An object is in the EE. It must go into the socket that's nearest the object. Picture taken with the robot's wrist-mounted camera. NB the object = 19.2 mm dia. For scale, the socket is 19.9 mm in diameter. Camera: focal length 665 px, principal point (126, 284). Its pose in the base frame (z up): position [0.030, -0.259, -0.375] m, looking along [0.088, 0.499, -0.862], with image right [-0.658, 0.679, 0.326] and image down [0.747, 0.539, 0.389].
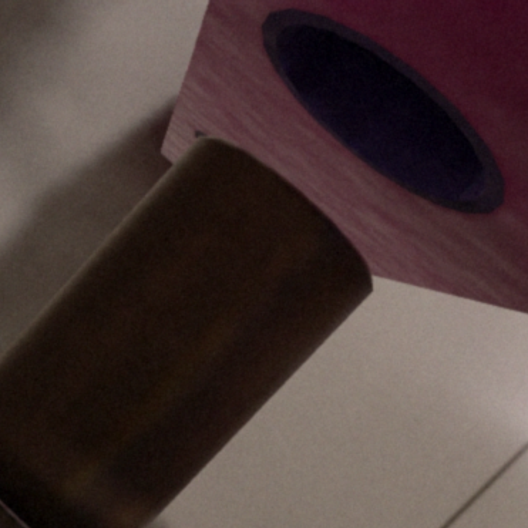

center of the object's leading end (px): (288, 207)
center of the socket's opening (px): (373, 117)
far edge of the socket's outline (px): (348, 144)
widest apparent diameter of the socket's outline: 258 px
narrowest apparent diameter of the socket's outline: 89 px
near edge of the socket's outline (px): (409, 77)
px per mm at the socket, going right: 12.7
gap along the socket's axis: 9.2 mm
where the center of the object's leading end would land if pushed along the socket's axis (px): (364, 123)
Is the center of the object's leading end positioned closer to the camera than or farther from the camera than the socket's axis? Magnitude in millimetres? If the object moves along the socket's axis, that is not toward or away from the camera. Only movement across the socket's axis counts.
farther, 2.5 mm
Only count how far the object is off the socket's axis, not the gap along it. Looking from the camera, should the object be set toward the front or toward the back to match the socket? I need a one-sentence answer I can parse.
It should be set toward the front.
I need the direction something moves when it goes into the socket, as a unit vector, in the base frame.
[-1.00, 0.00, 0.00]
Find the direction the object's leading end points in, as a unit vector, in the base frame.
[-1.00, 0.02, 0.00]
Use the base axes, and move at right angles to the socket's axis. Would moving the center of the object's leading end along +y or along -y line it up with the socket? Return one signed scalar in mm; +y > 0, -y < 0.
-1.3
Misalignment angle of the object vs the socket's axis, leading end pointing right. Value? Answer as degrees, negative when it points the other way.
+1
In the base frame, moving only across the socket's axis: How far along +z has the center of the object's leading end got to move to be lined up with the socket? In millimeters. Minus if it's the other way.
+2.2
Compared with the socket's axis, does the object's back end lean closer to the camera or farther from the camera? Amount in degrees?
closer, 1°
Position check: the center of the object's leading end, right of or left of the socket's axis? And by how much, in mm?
left, 0.2 mm
